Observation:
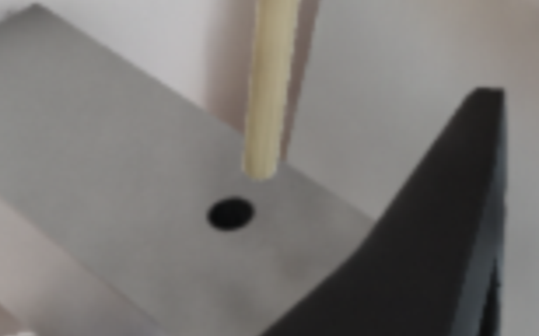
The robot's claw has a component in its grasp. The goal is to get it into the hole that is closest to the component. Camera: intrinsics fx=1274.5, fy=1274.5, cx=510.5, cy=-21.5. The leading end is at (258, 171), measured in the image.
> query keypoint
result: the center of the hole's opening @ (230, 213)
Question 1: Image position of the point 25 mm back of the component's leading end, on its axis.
(271, 59)

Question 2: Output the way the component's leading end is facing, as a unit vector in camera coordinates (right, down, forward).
[-0.19, 0.79, 0.58]

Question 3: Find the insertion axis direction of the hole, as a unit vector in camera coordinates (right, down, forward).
[0.00, 0.82, 0.57]

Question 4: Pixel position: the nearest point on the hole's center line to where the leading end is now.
(222, 164)

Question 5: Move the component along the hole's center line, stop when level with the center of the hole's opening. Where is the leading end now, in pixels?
(266, 221)

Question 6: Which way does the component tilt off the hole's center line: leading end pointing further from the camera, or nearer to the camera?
Further

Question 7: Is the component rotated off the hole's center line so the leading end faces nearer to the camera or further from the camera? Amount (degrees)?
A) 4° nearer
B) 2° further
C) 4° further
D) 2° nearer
C

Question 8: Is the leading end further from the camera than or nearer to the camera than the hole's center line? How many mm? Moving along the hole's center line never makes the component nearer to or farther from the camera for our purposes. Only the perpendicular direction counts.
Nearer, 3.4 mm

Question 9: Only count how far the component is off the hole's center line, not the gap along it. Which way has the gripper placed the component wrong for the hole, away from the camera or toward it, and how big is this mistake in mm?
Toward the camera, 3.4 mm.

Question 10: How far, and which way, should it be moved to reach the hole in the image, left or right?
5.7 mm left

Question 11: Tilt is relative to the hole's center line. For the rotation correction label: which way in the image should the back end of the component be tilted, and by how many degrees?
Left, 10°

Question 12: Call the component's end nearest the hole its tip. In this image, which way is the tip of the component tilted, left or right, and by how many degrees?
Left, 10 degrees

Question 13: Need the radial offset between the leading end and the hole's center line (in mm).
6.6 mm
